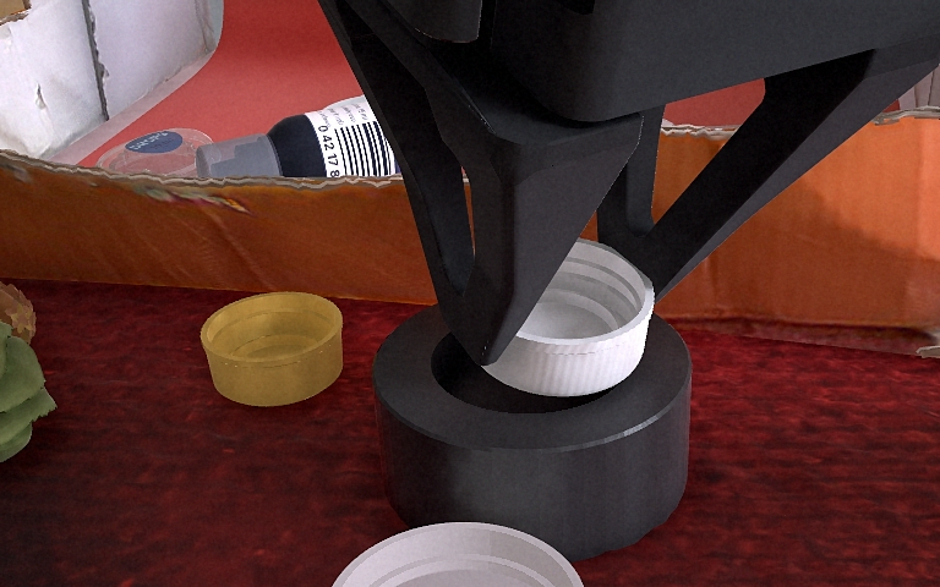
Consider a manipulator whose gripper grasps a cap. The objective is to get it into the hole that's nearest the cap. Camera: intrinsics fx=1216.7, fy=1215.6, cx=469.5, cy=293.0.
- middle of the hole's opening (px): (530, 357)
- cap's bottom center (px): (554, 344)
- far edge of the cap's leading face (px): (553, 294)
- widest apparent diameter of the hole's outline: 200 px
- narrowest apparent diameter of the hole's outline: 104 px
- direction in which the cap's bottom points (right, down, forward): [-0.03, 0.81, 0.58]
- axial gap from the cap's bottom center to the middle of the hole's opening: 3.0 mm
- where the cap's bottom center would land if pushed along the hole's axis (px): (555, 357)
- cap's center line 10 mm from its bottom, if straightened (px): (553, 298)
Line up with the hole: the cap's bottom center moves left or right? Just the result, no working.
left
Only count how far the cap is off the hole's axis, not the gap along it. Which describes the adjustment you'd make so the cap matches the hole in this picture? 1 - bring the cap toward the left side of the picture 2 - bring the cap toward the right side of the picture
1
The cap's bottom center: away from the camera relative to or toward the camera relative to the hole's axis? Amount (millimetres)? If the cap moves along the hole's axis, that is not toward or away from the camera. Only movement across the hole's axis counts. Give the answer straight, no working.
toward, 0.3 mm
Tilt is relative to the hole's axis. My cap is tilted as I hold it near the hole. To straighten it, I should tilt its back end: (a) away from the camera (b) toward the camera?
a
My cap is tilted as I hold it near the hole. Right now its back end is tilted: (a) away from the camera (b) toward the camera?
b
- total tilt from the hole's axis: 9°
